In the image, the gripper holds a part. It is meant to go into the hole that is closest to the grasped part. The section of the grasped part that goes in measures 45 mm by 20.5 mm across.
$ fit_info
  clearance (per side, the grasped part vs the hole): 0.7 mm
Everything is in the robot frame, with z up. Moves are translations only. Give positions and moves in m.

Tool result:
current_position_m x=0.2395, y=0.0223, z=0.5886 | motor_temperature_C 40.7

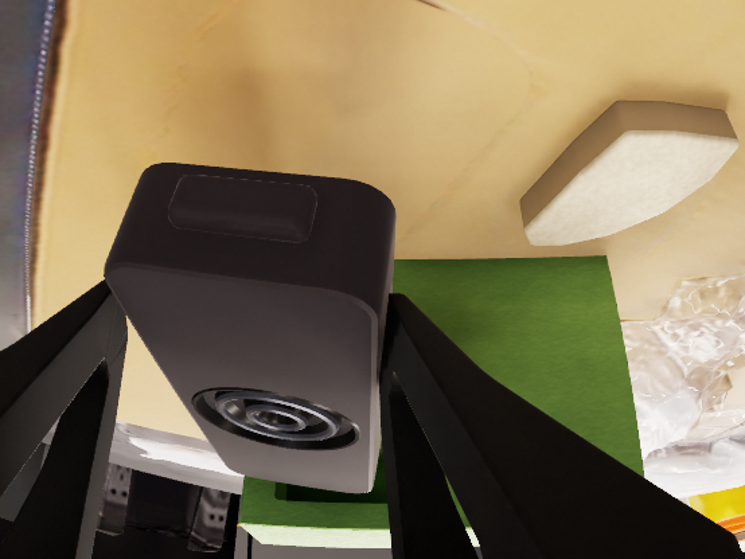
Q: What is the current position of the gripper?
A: x=0.2395, y=0.0223, z=0.5886
